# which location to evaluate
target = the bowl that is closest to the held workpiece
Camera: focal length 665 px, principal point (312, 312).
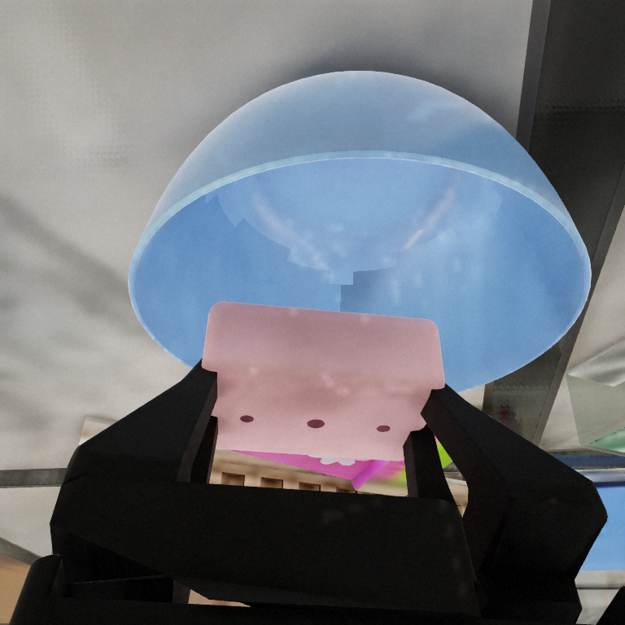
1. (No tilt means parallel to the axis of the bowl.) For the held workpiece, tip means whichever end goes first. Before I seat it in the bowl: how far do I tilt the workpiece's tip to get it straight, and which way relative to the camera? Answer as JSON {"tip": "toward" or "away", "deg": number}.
{"tip": "toward", "deg": 6}
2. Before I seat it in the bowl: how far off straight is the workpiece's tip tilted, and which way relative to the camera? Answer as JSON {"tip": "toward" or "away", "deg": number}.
{"tip": "away", "deg": 6}
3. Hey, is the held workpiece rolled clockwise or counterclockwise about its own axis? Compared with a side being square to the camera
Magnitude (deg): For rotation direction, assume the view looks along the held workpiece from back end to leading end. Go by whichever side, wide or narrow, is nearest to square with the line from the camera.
7 degrees clockwise
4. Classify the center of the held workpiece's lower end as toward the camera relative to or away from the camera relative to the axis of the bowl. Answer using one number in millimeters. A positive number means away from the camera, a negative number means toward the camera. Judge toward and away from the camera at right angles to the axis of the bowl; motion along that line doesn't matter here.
-14.8
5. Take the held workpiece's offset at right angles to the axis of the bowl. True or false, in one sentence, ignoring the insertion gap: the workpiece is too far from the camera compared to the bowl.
False, it is not too far from the camera.
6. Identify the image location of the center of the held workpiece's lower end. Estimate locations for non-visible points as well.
(316, 350)
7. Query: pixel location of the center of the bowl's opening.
(355, 315)
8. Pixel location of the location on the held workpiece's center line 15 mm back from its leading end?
(316, 394)
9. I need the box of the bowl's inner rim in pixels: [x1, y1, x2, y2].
[135, 159, 583, 404]
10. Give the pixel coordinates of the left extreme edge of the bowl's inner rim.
(140, 315)
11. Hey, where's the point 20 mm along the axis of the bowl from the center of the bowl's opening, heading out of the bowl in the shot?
(356, 369)
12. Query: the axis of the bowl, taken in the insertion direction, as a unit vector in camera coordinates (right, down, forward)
[0.02, -0.85, 0.53]
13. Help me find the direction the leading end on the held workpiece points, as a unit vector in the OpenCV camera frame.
[0.01, -0.79, 0.62]
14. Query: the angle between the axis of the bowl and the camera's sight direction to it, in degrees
58
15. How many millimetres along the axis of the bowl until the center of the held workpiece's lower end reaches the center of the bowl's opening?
21.6 mm
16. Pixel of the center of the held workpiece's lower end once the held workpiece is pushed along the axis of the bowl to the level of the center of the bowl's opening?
(317, 291)
